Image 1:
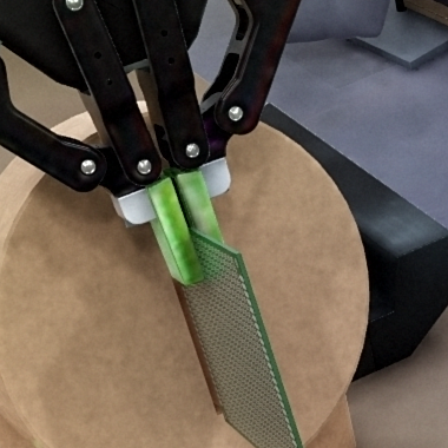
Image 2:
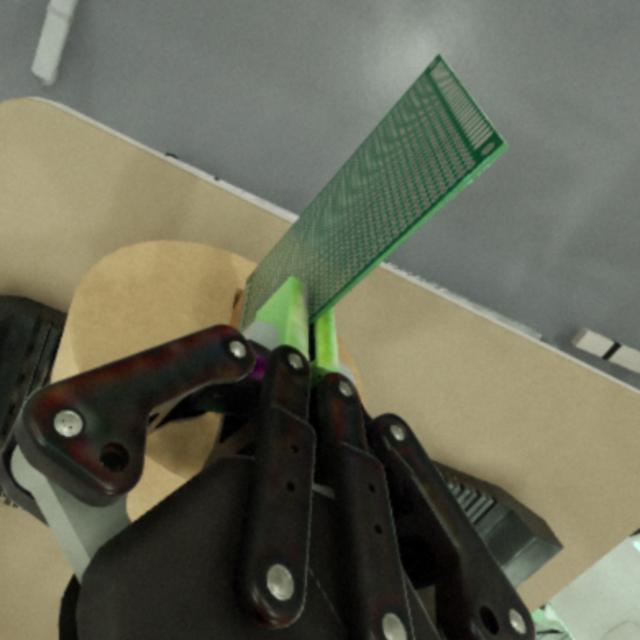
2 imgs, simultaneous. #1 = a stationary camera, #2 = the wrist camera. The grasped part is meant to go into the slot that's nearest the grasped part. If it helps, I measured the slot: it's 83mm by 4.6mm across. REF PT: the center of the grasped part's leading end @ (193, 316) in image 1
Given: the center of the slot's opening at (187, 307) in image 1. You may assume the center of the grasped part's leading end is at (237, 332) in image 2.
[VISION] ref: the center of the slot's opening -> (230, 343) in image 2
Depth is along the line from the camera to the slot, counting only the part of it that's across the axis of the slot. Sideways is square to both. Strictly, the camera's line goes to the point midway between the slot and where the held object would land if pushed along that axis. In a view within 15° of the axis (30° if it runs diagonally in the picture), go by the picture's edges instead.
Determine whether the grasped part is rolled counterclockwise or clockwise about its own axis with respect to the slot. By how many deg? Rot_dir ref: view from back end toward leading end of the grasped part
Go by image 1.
Clockwise, 0.6°
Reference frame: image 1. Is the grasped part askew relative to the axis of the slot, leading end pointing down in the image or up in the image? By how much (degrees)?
Up, 3.6°
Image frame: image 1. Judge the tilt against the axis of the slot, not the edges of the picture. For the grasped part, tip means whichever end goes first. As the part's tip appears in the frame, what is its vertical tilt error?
Tip tilted up
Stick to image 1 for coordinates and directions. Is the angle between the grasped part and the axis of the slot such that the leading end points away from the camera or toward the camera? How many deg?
Away, 6.7°
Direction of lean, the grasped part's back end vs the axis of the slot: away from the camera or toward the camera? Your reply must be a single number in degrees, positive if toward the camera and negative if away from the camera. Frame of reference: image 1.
+6.7
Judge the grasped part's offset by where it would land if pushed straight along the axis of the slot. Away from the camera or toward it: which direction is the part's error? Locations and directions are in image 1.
Away from the camera.
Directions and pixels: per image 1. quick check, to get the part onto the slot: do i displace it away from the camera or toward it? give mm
toward the camera, 1.4 mm
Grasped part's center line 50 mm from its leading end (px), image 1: (225, 339)
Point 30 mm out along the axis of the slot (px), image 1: (217, 318)
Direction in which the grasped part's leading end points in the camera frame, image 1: [-0.25, -0.14, 0.96]
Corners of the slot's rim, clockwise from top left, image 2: (236, 287), (244, 290), (223, 418), (212, 414)
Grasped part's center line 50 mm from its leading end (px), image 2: (308, 257)
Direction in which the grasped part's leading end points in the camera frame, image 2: [-0.49, 0.57, 0.65]
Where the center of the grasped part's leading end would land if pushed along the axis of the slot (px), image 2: (232, 339)
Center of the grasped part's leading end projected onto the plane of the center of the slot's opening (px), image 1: (188, 315)
